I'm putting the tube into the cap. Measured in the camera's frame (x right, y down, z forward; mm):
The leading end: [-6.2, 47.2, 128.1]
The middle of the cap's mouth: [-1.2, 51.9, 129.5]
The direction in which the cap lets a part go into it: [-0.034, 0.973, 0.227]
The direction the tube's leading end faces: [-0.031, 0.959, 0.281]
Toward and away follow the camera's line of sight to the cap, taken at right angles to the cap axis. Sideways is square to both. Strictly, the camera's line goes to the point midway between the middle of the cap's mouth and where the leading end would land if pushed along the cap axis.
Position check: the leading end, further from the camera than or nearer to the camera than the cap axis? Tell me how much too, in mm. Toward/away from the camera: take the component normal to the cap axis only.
Nearer, 0.3 mm

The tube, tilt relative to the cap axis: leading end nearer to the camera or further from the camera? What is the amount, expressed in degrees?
Further, 3°

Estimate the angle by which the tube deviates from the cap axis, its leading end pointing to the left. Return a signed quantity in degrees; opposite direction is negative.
0

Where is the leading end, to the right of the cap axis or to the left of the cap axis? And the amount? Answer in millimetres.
Left, 5.1 mm
